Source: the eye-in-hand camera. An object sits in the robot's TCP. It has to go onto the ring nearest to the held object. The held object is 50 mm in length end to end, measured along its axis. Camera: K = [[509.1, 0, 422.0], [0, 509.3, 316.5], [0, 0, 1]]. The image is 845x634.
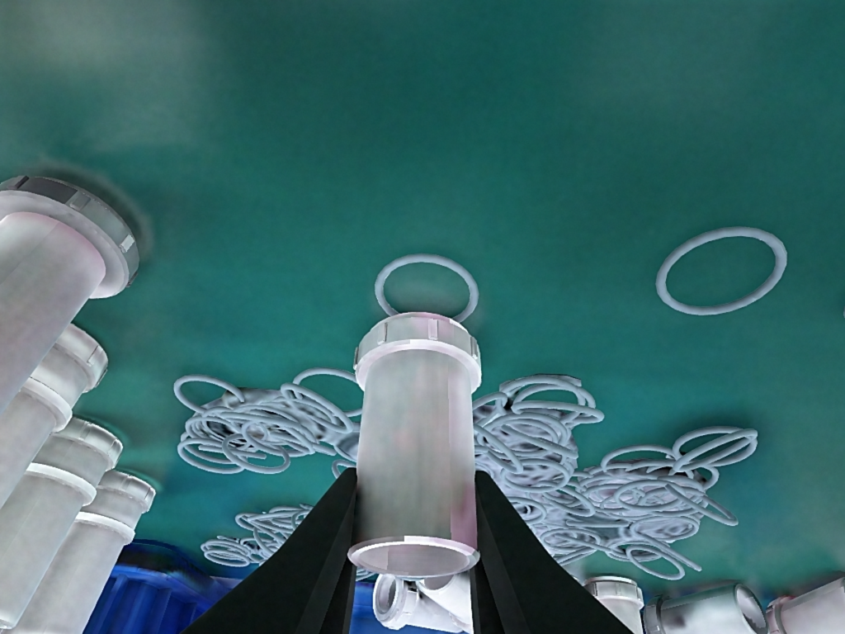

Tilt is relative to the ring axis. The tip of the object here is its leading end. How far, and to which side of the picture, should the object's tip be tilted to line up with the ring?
5° to the right

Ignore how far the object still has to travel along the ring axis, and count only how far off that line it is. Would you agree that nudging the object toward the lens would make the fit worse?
No

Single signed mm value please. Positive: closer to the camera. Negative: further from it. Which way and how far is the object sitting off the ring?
-14.6
